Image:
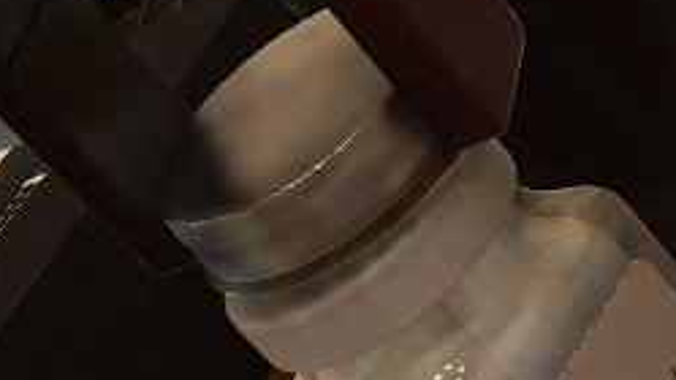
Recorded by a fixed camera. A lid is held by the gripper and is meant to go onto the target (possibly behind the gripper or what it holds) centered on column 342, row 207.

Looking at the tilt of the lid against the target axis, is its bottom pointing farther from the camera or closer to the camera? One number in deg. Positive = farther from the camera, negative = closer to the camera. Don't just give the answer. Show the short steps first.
Bottom at (341, 173)
10 mm back along its center line: (295, 118)
If it were straight, that would be at (292, 118)
The difference has a component of 1.9 px closer to the camera
At about 2.52 px/mm, that's 1.9 / 2.52 = 0.8 mm
Its top leans asin(0.8 / 10) = 5° that way, so its bottom points farther from the camera
=> 5

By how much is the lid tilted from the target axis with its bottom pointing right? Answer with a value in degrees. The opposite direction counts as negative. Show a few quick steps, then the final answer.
Bottom at (341, 173)
10 mm back along its center line: (295, 118)
If it were straight, that would be at (292, 118)
The difference has a component of 2.0 px right
At about 7.96 px/mm, that's 2.0 / 7.96 = 0.3 mm
Its top leans asin(0.3 / 10) = 2° that way, so its bottom points left
=> -2

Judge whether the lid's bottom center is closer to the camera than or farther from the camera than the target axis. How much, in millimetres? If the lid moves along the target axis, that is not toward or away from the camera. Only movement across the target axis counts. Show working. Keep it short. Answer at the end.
Bottom at (341, 173), target at (342, 207)
Gap along the axis ≈ 2.4 mm
Pushed straight on, it lands at (353, 186)
Its miss has a component of 8.9 px farther from the camera
Scale that way ≈ 2.87 px/mm
Offset = 8.9 / 2.87 = 3.1 mm
=> Farther, 3.1 mm

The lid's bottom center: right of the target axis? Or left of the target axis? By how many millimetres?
Right, 2.8 mm
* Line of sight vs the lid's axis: 65°
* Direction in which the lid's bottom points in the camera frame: [0.63, 0.69, 0.36]
